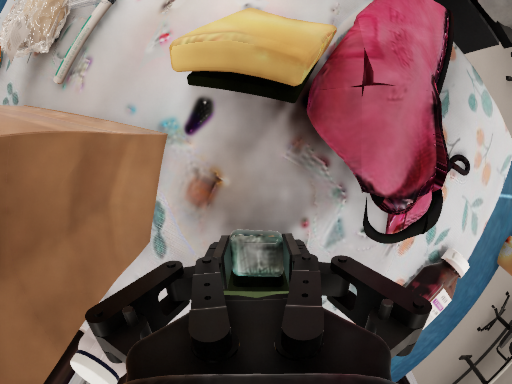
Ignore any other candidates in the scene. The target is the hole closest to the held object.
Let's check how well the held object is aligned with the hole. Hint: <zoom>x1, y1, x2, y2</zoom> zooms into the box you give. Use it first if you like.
<zoom>200, 200, 310, 310</zoom>
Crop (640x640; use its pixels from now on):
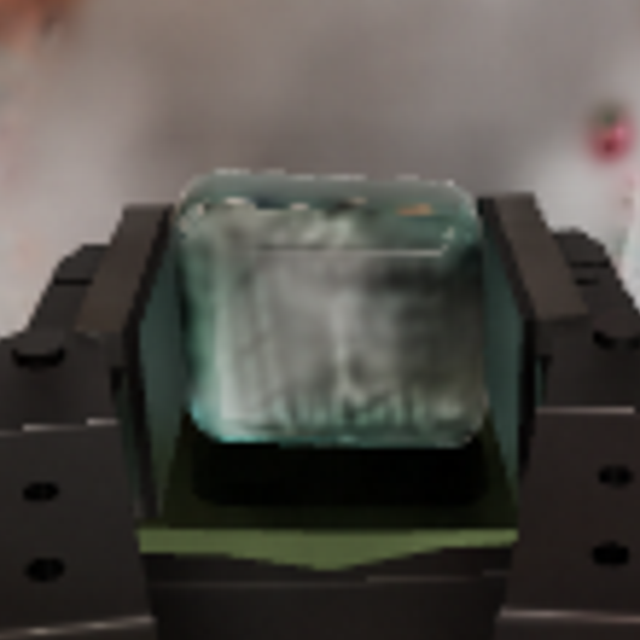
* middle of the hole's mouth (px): (338,464)
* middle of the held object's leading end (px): (336,425)
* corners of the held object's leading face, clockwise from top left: (210,394), (465,402), (473,455), (197,447)
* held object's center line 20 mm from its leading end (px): (341,279)
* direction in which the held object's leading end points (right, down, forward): [-0.02, 0.99, 0.15]
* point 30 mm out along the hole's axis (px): (343,257)
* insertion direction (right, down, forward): [-0.01, 0.97, 0.24]
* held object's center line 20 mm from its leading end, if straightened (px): (339,286)
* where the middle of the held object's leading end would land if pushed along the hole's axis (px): (335,464)
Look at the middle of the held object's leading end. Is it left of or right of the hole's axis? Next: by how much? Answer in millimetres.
0.4 mm left
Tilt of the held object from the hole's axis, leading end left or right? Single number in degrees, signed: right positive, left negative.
0
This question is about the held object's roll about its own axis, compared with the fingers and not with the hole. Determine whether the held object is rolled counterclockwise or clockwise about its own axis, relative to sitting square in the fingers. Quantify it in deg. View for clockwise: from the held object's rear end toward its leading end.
1 degree clockwise
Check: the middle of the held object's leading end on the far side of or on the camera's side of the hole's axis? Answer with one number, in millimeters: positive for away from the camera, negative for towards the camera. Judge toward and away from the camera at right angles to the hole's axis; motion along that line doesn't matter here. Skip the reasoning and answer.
0.1
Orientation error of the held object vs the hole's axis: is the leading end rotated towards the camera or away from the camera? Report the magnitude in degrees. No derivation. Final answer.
5 degrees towards
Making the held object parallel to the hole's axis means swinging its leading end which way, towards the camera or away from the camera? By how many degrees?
5 degrees away
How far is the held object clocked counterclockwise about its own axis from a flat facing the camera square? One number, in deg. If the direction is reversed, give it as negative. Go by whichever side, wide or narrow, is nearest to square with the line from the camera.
0
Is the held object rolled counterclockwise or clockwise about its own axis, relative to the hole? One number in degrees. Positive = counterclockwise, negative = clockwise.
-2
